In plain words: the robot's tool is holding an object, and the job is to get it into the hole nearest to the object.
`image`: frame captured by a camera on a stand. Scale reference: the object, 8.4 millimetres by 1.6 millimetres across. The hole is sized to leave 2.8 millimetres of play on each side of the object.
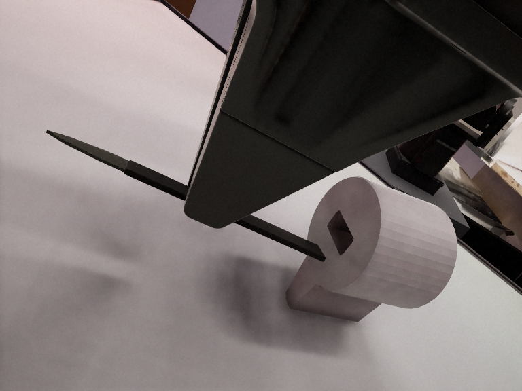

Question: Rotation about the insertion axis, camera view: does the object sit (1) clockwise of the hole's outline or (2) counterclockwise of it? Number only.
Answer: 2
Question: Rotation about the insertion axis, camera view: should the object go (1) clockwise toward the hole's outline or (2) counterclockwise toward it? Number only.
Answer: 1
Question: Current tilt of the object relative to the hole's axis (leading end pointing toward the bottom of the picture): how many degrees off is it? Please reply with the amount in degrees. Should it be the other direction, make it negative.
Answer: 8
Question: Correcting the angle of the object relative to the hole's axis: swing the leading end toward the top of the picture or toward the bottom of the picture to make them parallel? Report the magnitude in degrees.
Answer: Up, 8°
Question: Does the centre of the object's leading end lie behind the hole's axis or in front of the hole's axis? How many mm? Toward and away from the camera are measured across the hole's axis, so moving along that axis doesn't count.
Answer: In front, 0.7 mm
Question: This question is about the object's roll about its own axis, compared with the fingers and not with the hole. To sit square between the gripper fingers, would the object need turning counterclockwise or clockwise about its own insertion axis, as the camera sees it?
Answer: Clockwise
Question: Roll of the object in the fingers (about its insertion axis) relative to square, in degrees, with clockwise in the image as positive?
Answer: -13°
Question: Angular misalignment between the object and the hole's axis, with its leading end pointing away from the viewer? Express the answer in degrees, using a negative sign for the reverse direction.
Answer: -6
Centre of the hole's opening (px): (339,232)
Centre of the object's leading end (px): (321,253)
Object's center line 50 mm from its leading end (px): (163,182)
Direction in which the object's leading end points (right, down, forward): [0.86, 0.41, 0.30]
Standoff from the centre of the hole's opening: 4.9 mm
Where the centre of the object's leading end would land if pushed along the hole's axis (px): (334,257)
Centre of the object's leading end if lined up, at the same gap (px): (326,228)
